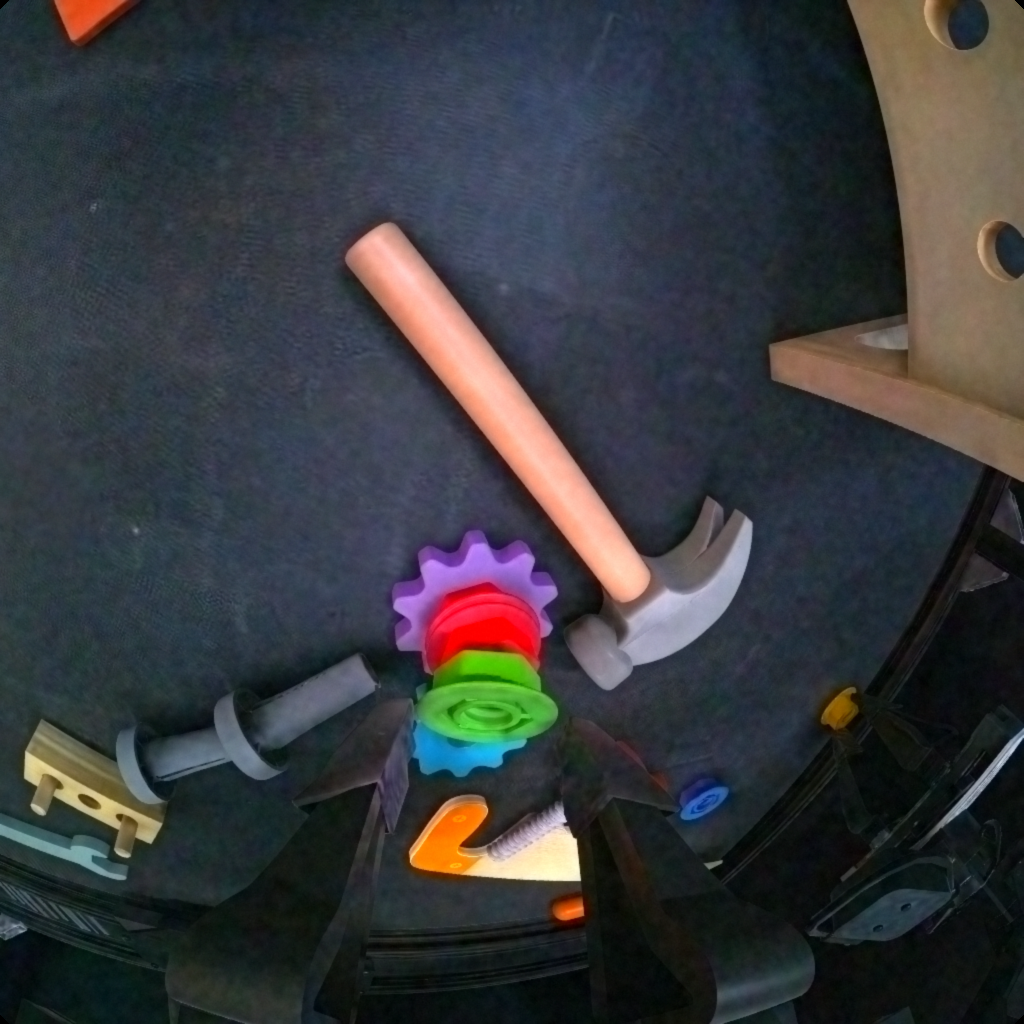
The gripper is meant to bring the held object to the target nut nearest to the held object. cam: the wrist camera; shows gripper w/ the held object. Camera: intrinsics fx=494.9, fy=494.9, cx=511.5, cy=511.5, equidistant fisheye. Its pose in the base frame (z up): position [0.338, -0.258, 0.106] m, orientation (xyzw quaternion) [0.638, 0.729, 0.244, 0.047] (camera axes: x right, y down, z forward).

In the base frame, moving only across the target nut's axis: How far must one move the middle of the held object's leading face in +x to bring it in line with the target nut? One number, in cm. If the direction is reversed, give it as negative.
0.6
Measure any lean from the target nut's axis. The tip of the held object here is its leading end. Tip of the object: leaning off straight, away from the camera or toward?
Toward
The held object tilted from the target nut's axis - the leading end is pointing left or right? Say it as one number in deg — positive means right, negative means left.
16
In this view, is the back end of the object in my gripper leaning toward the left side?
Yes
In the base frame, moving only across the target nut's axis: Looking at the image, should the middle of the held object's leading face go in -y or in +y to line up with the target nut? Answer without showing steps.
+y
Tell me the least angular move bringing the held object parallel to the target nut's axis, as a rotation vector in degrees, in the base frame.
[-10, -19, 0]
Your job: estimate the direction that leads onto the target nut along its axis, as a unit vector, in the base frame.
[0.00, 0.00, -1.00]
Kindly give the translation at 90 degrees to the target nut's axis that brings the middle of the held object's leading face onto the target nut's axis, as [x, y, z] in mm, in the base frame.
[6.5, 3.6, 0.0]
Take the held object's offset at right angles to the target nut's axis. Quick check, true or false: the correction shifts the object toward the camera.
False
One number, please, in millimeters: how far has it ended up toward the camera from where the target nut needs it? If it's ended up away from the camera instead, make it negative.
+7 mm
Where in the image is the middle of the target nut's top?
(492, 678)
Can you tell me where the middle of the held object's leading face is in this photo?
(487, 674)
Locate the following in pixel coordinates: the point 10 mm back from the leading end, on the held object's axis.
(486, 709)
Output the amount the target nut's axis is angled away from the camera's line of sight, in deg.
46
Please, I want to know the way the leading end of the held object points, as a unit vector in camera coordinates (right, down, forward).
[-0.01, -0.67, 0.74]
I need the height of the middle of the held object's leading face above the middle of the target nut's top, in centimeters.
0.6
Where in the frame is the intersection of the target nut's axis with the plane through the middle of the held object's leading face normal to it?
(497, 692)
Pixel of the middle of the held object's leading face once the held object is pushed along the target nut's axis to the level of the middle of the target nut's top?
(483, 660)
